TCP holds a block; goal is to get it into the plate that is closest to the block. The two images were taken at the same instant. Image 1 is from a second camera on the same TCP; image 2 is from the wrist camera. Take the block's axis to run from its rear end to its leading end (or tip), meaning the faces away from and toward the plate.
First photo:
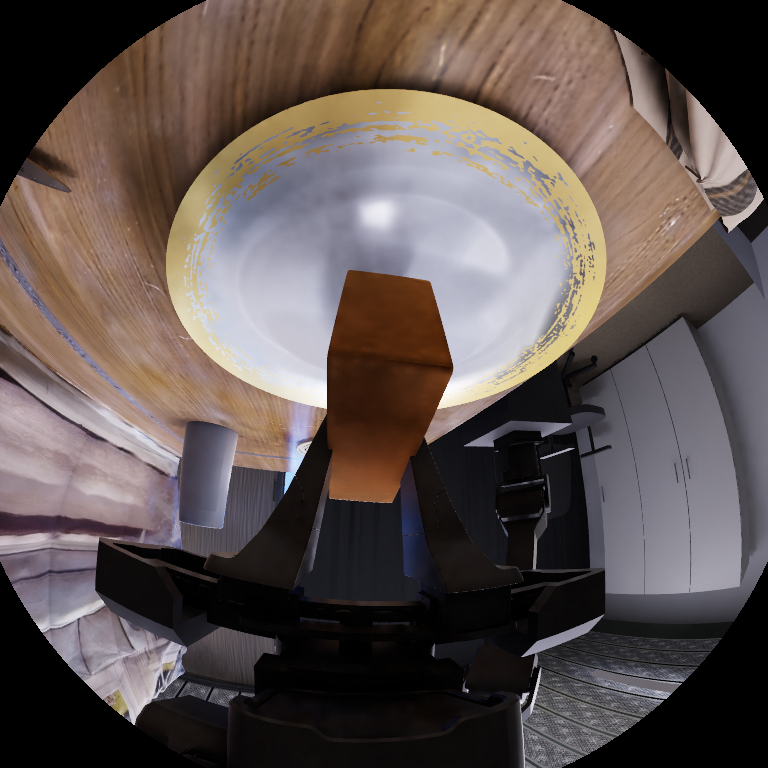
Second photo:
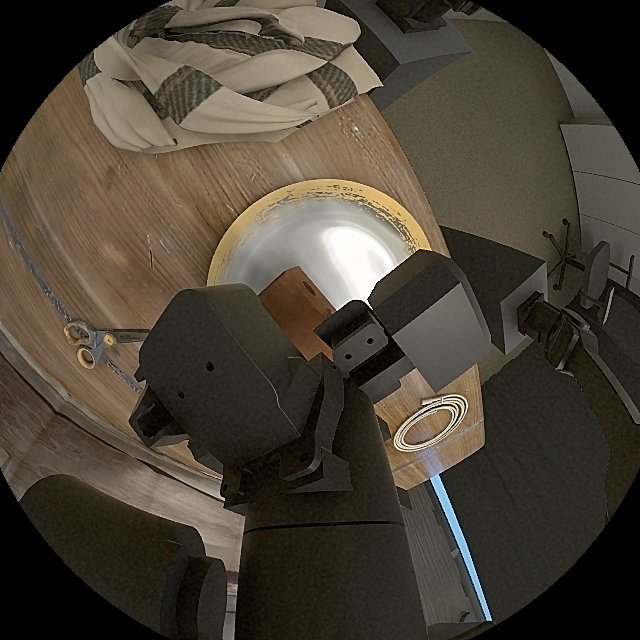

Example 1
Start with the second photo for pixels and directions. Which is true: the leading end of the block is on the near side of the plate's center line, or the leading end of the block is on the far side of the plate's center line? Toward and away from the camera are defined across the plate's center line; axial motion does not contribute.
near side
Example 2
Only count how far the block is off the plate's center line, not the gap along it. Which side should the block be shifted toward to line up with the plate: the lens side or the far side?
the far side
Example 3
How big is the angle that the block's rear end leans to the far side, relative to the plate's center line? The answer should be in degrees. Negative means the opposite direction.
-15
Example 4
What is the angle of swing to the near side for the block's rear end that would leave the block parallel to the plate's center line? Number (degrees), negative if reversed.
-15
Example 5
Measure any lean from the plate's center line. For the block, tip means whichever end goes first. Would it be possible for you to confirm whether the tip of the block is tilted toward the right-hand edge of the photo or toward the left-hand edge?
It is tilted toward the right-hand edge.
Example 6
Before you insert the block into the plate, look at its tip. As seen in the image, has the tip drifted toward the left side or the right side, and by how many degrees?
The right side, 9 degrees
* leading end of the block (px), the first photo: [374, 363]
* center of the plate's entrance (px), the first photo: [387, 335]
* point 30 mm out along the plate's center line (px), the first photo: [388, 381]
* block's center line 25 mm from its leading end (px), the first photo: [372, 401]
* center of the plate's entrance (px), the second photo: [329, 307]
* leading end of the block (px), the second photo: [319, 317]
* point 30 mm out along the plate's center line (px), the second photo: [335, 320]
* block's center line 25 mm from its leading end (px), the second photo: [316, 325]
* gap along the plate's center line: 26.0 mm
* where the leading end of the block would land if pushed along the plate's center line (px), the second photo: [316, 305]
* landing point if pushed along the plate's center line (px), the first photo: [374, 322]
